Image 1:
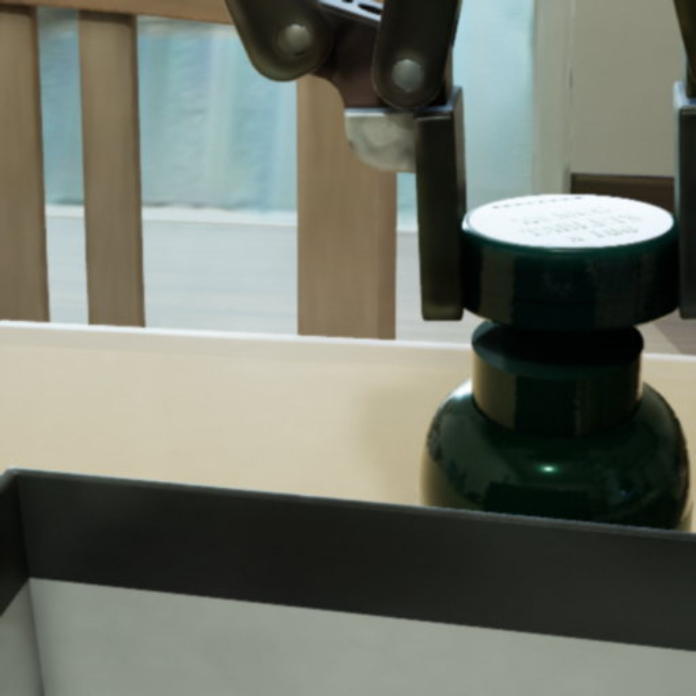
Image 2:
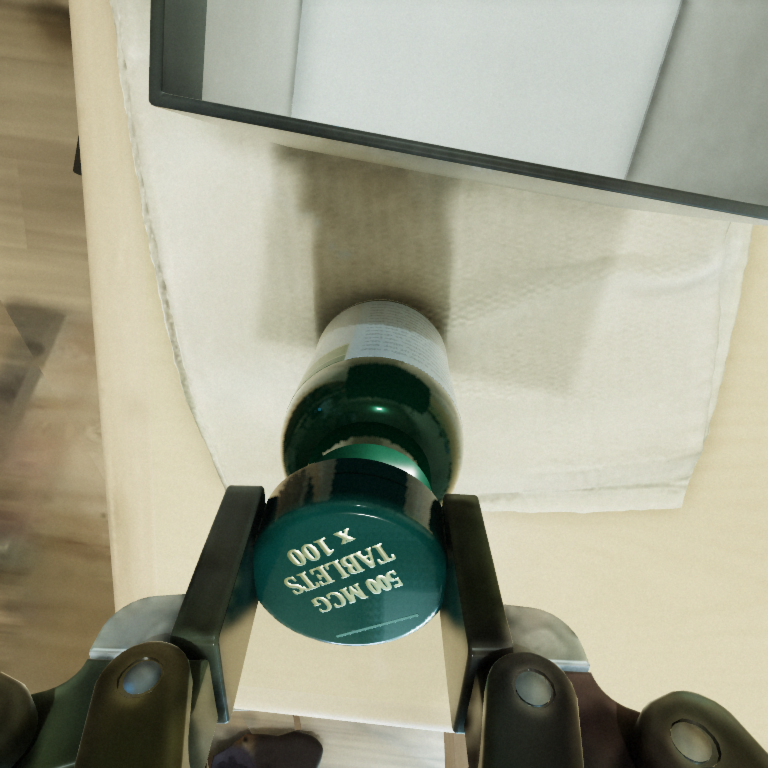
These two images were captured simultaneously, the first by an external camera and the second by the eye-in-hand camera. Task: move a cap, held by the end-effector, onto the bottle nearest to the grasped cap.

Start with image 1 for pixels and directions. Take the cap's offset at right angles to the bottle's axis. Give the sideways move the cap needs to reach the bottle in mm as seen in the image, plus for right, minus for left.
-2 mm
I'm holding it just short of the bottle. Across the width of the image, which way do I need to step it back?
To the left.
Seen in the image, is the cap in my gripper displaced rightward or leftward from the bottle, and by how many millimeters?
Rightward, 2 mm
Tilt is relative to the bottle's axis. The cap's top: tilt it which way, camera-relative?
Toward the camera.
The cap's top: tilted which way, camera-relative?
Away from the camera.
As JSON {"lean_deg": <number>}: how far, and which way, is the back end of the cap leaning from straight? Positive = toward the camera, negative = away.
{"lean_deg": -7}
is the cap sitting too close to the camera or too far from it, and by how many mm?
too far from the camera, 2 mm
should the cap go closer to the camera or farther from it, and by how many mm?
closer to the camera, 2 mm
